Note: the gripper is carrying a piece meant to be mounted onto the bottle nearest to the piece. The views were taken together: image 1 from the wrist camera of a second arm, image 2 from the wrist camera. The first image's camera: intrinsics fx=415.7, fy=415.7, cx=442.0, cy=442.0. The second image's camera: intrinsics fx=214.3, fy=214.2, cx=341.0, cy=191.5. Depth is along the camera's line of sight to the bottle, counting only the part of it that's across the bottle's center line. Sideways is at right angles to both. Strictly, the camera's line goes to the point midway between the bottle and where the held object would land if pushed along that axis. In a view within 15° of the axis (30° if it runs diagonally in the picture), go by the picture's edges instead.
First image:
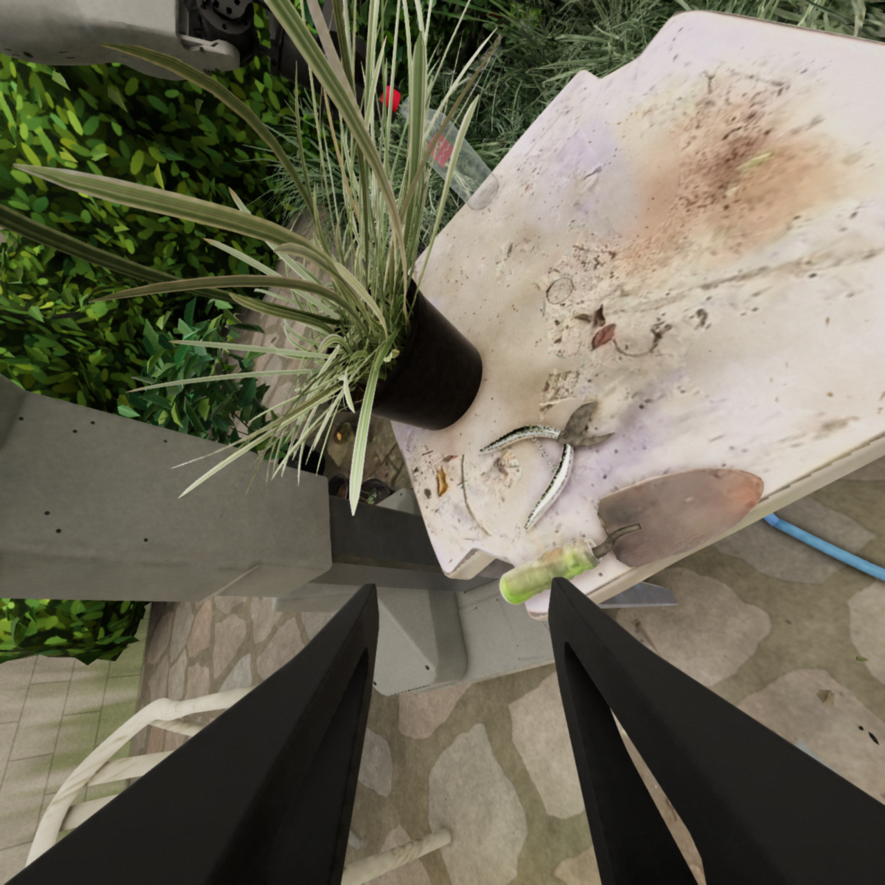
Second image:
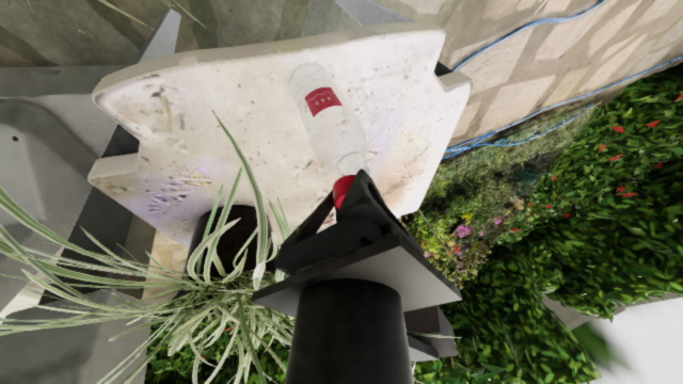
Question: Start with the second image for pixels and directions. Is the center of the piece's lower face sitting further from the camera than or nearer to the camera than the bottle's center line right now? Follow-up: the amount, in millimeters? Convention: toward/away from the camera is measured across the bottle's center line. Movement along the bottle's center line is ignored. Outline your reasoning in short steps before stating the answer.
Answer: The second image: leading end at (350, 186), bottle at (358, 176)
The first image: leading end at (394, 105), bottle at (405, 104)
Let g be the gap along the axis, d the offset away from the second image's camera, and s the offset to the right in the second image
s ≈ -10.6 mm
In the second image it looks 4.5 mm out along the axis: 0.8 g + 0.6 d + 0.02 s = 4.5
In the first image it looks 10.2 mm out along the axis: 0.95 g - 0.29 d + 0.09 s = 10.2
Solving: g = 10.0 mm, d = -5.5 mm
Answer: Nearer, 5.5 mm
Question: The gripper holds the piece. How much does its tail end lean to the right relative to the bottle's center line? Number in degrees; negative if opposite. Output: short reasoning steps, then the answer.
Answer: Leading end at (350, 186)
10 mm back along its center line: (351, 195)
If it were straight, that would be at (354, 194)
The difference has a component of 2.5 px to the left
At about 1.15 px/mm, that's 2.5 / 1.15 = 2.2 mm
Its tail end leans asin(2.2 / 10) = 13° that way, so its leading end points to the right
Answer: -13
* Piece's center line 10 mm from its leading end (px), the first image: (388, 101)
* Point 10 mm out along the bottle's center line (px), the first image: (400, 98)
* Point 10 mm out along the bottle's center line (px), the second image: (362, 184)
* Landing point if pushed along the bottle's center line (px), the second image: (346, 178)
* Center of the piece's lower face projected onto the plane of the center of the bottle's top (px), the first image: (399, 111)
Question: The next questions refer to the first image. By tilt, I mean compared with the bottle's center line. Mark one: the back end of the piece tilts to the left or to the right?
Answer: left
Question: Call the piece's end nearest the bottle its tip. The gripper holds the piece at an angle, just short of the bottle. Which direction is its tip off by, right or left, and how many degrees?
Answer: Right, 13 degrees
